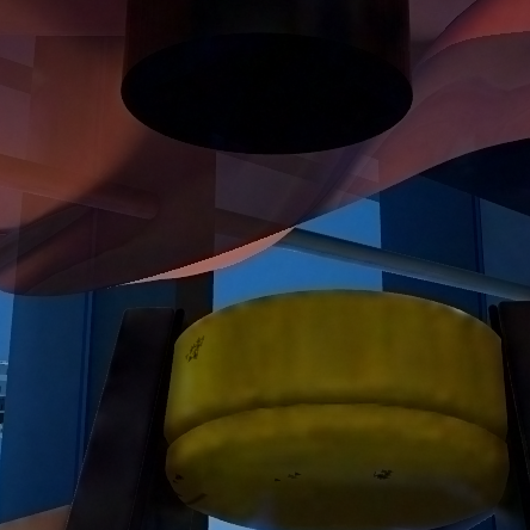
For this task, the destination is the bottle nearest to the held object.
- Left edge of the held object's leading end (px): [172, 366]
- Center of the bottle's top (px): [268, 103]
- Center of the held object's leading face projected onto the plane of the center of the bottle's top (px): [336, 160]
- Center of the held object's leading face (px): [338, 368]
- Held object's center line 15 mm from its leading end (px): [339, 495]
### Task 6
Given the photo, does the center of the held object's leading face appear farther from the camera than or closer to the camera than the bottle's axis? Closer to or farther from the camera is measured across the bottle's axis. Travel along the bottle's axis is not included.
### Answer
Farther
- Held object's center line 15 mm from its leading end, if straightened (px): [340, 500]
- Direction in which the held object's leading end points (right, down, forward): [0.01, -0.83, 0.56]
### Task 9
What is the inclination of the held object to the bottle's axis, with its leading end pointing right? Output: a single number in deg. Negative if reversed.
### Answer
+1.1
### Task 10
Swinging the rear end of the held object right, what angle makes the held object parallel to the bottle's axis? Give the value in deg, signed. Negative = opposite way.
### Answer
+1.1
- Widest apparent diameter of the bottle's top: 293 px
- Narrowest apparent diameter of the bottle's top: 122 px
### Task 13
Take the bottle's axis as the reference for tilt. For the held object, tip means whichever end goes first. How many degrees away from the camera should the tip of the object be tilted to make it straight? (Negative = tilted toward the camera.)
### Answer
-16.7°
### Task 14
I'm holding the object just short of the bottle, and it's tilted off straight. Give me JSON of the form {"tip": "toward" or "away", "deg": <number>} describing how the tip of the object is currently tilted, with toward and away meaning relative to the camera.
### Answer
{"tip": "away", "deg": 16.7}
